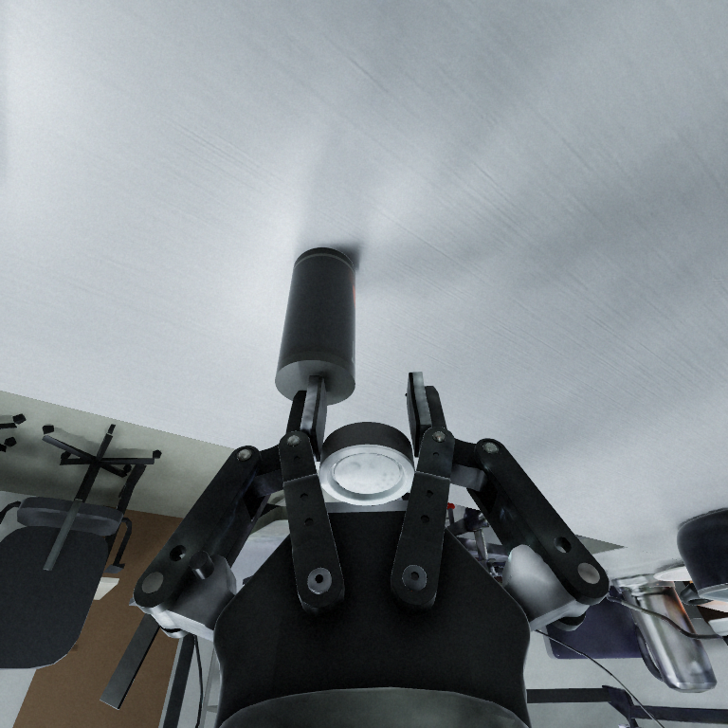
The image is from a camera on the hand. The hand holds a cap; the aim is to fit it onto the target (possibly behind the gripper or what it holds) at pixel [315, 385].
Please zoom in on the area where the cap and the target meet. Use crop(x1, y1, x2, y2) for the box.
crop(260, 290, 530, 560)
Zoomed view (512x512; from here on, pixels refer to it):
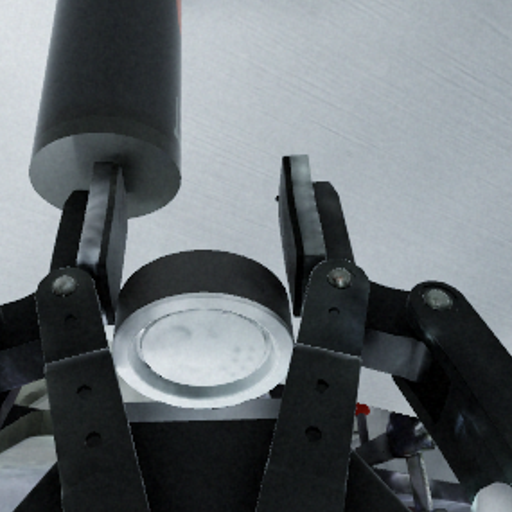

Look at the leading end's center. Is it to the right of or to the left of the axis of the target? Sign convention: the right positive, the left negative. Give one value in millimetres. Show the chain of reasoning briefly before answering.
Leading end at [203, 310], target at [105, 180]
Gap along the axis ≈ 37.5 mm
Pushed straight on, it lands at [200, 179]
Its miss has a component of 95.0 px to the right
Scale that way ≈ 3.76 px/mm
Offset = 95.0 / 3.76 = 25.3 mm
So: 25.3

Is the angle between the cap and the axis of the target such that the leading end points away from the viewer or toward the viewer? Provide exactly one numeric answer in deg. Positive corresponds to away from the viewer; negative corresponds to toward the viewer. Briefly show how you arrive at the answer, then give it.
If it were straight, the cap would be seen about 65° from end-on
It's seen about 51° from end-on
Its tail end leans 65 - 51 = 14° toward the viewer, so its leading end points away from the viewer
So: 14

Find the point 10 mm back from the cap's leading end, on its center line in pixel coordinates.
[203, 345]

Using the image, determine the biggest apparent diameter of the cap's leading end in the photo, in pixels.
172

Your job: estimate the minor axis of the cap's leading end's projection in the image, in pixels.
112

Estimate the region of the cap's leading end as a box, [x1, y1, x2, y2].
[117, 249, 289, 362]

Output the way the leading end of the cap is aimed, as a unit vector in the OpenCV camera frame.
[0.00, -0.60, 0.80]

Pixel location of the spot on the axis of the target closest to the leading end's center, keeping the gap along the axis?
[94, 311]

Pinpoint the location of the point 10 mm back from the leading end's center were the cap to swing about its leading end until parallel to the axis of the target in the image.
[203, 351]

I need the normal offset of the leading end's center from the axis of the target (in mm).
25.3
